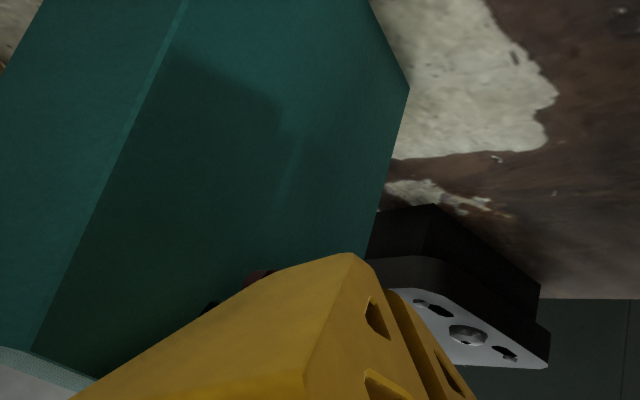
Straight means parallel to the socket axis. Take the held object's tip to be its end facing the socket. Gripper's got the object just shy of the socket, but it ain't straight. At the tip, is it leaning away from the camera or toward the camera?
Away

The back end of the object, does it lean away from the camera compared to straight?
No

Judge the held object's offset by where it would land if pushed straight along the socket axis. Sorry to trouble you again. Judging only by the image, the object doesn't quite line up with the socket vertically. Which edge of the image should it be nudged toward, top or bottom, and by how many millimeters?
Bottom, 5.9 mm

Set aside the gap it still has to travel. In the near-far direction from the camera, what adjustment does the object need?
Move it nearer the camera.

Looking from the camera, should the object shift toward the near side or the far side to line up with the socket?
Near side

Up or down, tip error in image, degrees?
Down 7.4°
